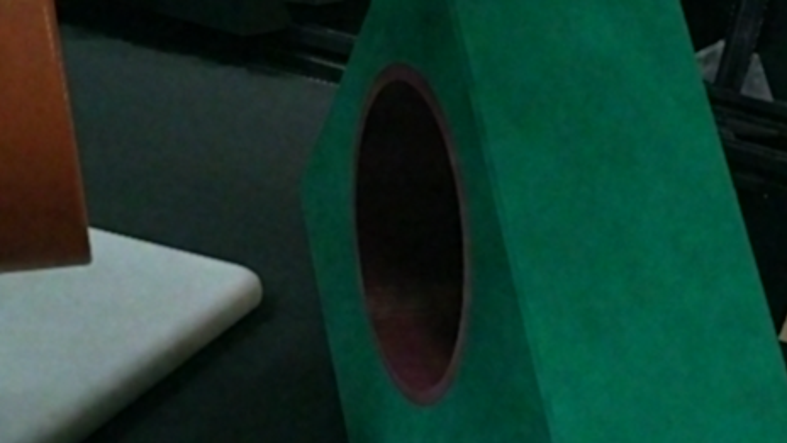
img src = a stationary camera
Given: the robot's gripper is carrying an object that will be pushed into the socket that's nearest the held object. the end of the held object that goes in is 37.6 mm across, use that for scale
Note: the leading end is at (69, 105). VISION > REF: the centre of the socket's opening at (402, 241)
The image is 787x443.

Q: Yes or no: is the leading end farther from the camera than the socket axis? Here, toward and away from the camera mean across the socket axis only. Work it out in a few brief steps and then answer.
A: Leading end at (69, 105), socket at (402, 241)
Gap along the axis ≈ 32.5 mm
Pushed straight in, it lands at (374, 126)
Its miss has a component of 22.0 px farther from the camera
Scale that way ≈ 2.53 px/mm
Offset = 22.0 / 2.53 = 8.7 mm
Answer: Yes
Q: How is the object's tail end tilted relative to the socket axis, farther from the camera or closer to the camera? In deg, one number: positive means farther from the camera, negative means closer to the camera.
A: 1
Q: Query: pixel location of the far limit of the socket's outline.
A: (356, 232)
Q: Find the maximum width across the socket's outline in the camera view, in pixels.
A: 313 px
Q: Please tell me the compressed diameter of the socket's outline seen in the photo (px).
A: 105 px
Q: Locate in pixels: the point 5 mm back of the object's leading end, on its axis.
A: (9, 102)
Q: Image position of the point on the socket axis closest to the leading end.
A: (91, 247)
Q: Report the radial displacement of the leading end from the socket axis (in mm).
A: 16.9 mm
